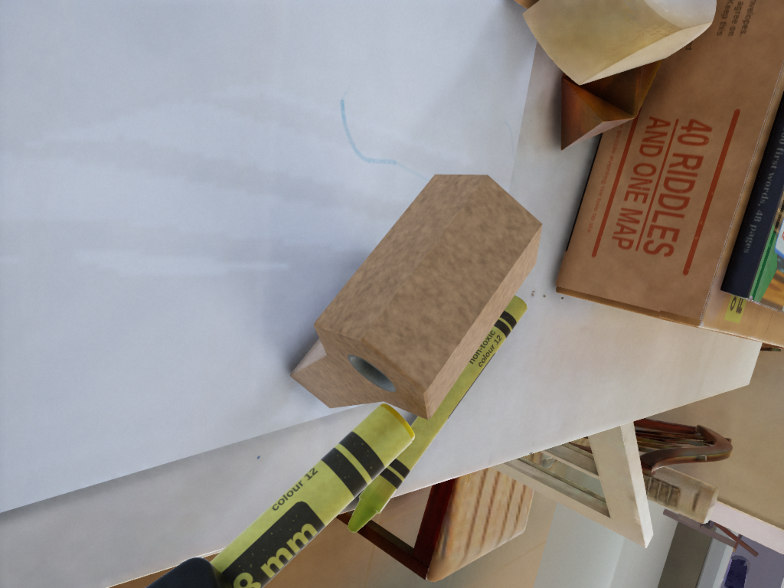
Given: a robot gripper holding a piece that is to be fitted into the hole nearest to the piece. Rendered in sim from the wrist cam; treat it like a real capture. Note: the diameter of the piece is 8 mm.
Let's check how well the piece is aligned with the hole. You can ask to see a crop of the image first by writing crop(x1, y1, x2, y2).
crop(270, 290, 550, 570)
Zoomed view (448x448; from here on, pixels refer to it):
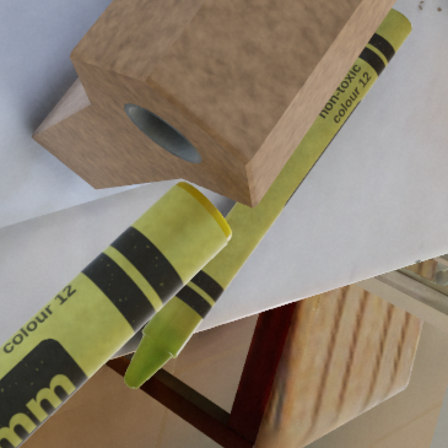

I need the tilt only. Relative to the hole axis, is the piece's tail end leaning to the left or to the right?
Left

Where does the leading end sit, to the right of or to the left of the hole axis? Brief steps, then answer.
Leading end at (206, 208), hole at (162, 133)
Gap along the axis ≈ 3.6 mm
Pushed straight in, it lands at (226, 180)
Its miss has a component of 79.0 px to the right
Scale that way ≈ 9.6 px/mm
Offset = 79.0 / 9.6 = 8.2 mm
Final answer: Right

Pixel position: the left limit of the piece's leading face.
(180, 179)

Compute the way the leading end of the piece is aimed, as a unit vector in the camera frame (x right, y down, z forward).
[0.72, -0.61, 0.34]
